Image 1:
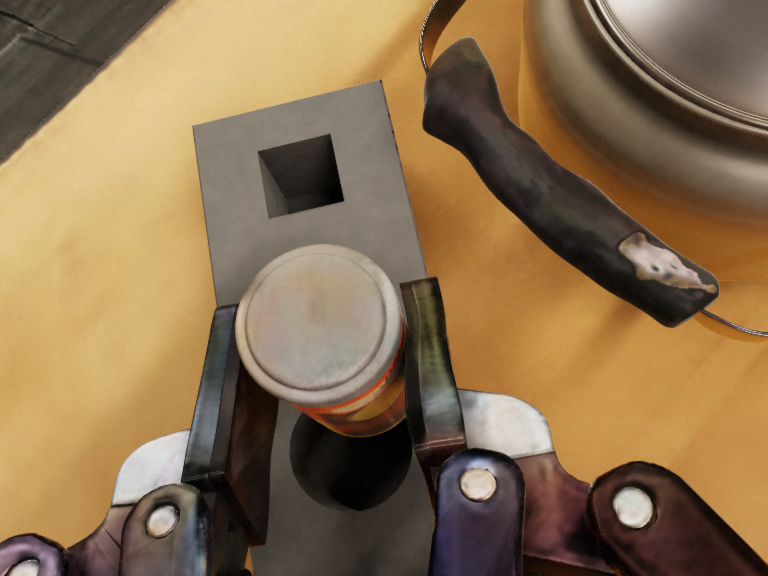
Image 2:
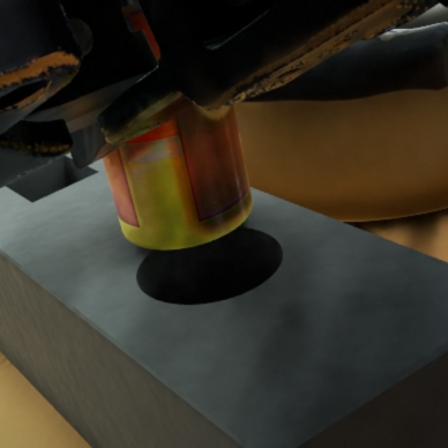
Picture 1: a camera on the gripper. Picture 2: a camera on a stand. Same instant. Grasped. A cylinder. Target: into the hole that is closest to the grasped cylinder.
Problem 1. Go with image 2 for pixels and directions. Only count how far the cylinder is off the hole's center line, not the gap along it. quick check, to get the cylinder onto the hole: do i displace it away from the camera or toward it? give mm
toward the camera, 15.3 mm
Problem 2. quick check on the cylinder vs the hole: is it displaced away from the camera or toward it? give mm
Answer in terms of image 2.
away from the camera, 15.3 mm
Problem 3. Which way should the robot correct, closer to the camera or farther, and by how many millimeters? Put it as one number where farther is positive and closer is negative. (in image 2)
-15.3 mm
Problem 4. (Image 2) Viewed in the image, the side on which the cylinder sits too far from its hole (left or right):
Left
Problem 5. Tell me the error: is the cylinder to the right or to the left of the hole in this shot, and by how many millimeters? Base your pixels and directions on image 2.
To the left, 2.1 millimeters
